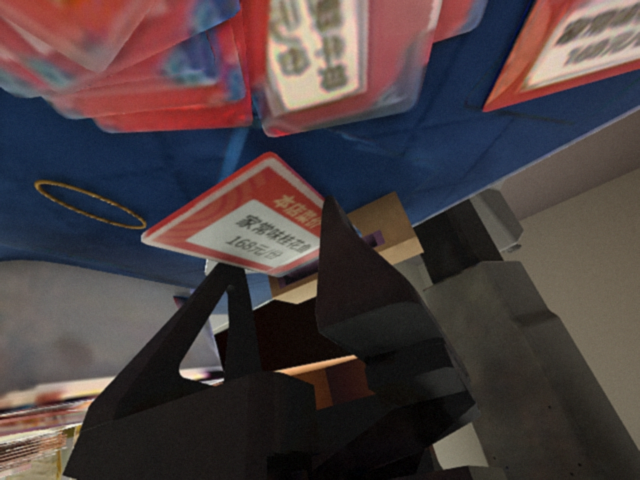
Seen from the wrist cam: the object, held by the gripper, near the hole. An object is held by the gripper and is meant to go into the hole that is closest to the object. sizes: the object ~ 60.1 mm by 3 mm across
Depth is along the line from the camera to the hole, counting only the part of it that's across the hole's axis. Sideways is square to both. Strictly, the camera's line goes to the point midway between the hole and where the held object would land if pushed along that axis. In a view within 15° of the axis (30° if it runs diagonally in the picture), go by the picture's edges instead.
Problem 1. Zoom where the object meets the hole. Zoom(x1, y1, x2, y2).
zoom(180, 90, 470, 380)
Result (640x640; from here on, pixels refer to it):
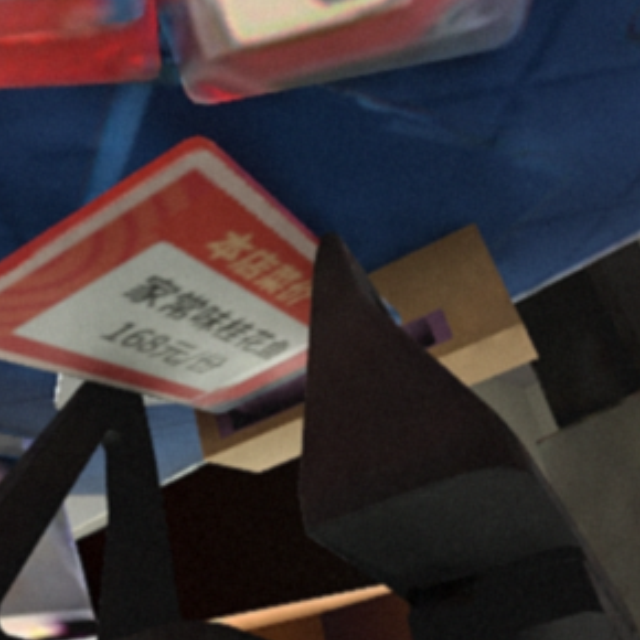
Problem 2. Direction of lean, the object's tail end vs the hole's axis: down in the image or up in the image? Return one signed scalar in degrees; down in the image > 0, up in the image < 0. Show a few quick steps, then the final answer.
Leading end at (306, 367)
50 mm back along its center line: (204, 318)
If it were straight, that would be at (204, 308)
The difference has a component of 9.0 px down in the image
At about 4.78 px/mm, that's 9.0 / 4.78 = 1.9 mm
Its tail end leans asin(1.9 / 50) = 2° that way, so its leading end points up in the image
So: 2
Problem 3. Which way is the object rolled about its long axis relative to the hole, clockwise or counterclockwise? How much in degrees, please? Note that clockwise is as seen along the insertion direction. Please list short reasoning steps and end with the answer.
Across its leading end, its midline runs from (221, 409) to (400, 320)
Matched to the hole, that would run from (220, 406) to (401, 323)
So it's rolled about 2° counterclockwise
So: 2° counterclockwise
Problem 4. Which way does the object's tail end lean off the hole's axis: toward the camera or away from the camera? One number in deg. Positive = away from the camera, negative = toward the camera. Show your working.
If it were straight, the object would be seen about 30° from end-on
It's seen about 28° from end-on
Its tail end leans 30 - 28 = 2° toward the camera, so its leading end points away from the camera
So: -2
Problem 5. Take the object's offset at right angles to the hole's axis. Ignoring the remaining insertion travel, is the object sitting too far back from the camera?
Yes.
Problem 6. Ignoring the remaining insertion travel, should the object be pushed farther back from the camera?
No.
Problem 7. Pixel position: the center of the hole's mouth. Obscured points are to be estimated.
(325, 376)
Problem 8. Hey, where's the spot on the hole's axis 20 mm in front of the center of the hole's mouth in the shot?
(294, 358)
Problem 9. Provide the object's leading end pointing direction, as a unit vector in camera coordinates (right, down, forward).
[0.42, 0.25, 0.87]
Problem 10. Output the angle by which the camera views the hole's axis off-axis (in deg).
28
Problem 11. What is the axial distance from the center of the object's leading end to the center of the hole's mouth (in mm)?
7.0
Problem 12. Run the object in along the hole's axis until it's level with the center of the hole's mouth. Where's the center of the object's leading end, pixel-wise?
(317, 373)
